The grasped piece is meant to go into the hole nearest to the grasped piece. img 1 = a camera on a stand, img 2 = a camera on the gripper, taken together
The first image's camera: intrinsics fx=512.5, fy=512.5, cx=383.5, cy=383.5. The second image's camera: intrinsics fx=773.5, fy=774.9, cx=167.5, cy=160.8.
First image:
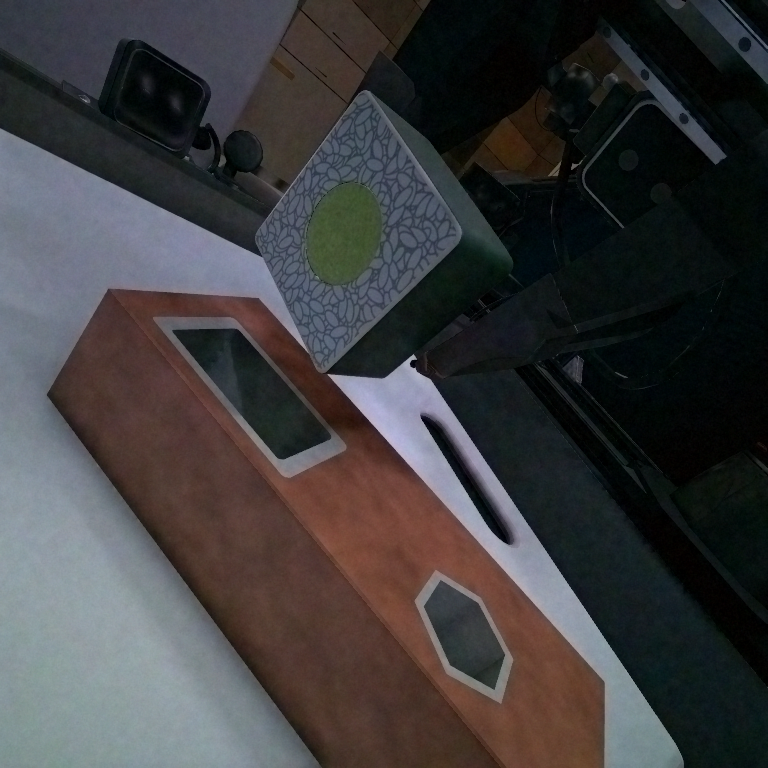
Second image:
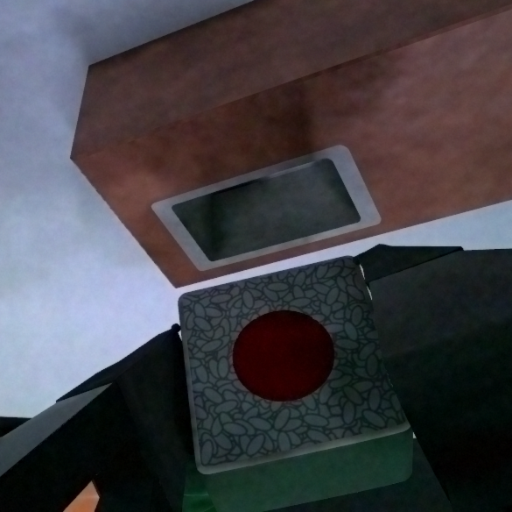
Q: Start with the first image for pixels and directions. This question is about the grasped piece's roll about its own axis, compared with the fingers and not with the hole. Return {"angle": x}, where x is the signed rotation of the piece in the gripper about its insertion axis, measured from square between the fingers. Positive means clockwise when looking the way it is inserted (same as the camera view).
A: {"angle": 16}
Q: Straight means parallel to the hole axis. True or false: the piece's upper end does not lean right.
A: false
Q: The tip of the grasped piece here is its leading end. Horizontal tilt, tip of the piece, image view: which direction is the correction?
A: Right
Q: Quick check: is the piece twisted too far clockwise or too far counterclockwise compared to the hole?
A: clockwise
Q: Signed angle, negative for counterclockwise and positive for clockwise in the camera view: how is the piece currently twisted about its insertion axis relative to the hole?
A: 14°
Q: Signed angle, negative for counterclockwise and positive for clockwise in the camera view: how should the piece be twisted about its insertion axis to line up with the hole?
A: -14°
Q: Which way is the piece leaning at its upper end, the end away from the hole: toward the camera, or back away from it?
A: Toward the camera
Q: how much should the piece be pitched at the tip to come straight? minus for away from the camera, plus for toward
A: +8°
